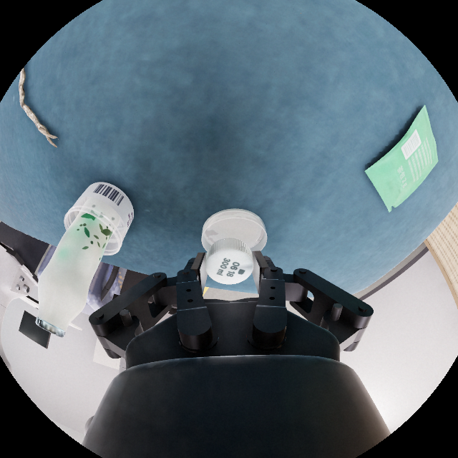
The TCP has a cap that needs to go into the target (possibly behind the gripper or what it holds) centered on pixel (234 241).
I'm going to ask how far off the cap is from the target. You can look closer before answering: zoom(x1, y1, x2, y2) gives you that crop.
zoom(170, 160, 310, 300)
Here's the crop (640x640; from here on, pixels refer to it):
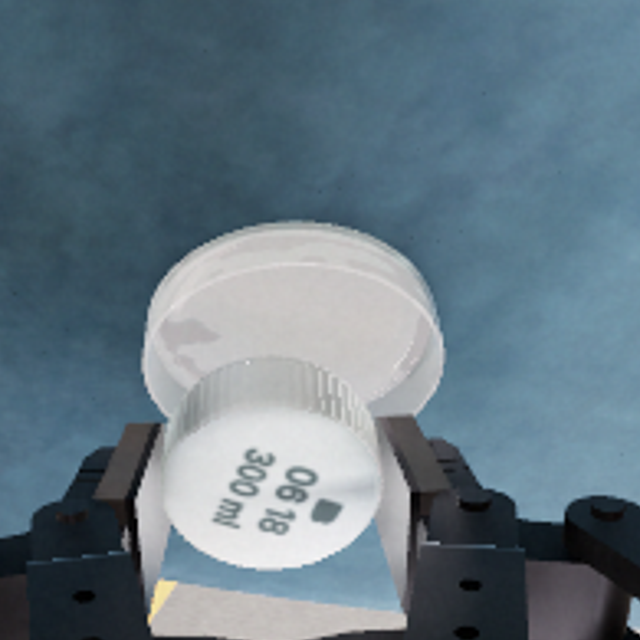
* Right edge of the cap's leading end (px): [369, 433]
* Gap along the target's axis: 11.0 mm
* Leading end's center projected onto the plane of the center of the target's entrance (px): [269, 394]
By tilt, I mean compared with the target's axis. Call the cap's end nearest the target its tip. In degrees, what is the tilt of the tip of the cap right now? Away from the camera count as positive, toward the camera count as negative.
+17°
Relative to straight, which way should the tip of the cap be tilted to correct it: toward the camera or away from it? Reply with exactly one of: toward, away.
toward
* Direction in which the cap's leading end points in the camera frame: [-0.02, -0.49, 0.87]
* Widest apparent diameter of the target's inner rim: 291 px
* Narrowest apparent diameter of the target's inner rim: 189 px
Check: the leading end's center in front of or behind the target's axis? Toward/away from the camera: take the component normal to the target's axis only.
Behind
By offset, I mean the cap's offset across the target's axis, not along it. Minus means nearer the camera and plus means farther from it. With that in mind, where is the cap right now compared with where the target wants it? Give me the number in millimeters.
+6.3 mm
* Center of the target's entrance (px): [294, 373]
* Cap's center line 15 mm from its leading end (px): [272, 488]
